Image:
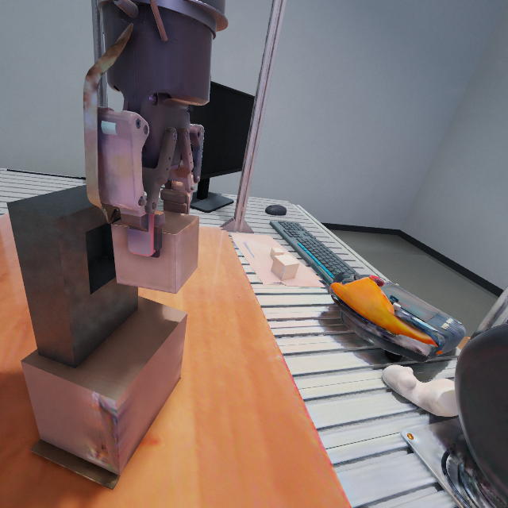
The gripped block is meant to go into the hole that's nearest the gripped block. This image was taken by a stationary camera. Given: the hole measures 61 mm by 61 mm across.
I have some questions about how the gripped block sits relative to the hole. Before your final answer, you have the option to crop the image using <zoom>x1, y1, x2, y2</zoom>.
<zoom>50, 160, 220, 330</zoom>
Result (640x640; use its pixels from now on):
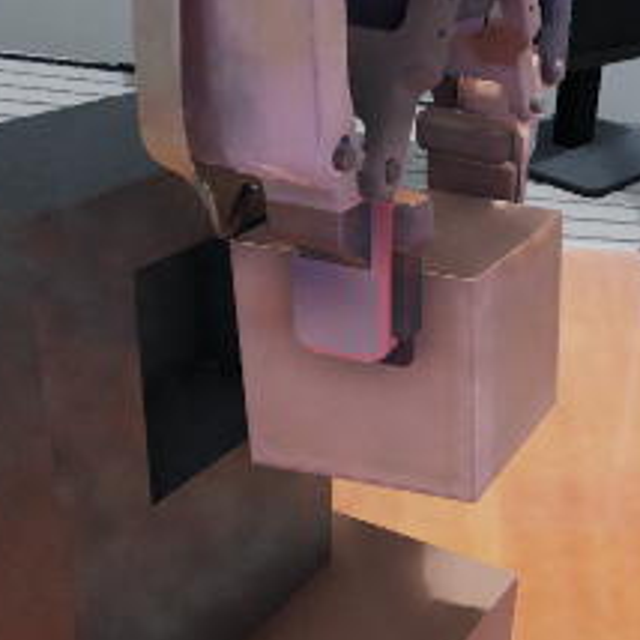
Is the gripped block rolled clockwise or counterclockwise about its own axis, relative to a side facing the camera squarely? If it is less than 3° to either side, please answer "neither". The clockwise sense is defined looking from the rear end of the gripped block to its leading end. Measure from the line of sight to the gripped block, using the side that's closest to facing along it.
counterclockwise
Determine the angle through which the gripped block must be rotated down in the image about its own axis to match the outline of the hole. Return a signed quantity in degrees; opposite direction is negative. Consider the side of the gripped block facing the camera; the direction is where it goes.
1.9
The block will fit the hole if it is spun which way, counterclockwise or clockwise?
counterclockwise
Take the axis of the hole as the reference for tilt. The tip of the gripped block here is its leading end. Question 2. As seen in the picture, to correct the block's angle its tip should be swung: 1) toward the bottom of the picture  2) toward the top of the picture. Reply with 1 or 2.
2
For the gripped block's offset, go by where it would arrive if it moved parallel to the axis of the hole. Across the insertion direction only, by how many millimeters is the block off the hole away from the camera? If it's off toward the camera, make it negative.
+15.1 mm
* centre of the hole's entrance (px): (236, 342)
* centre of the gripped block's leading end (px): (308, 313)
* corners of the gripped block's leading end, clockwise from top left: (227, 239), (360, 178), (369, 369), (251, 463)
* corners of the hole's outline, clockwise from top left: (132, 271), (312, 194), (311, 394), (151, 506)
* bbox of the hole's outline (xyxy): [132, 194, 312, 506]
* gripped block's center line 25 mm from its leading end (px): (398, 328)
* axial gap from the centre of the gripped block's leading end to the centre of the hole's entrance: 6.6 mm
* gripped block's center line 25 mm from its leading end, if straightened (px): (394, 339)
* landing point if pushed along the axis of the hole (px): (286, 306)
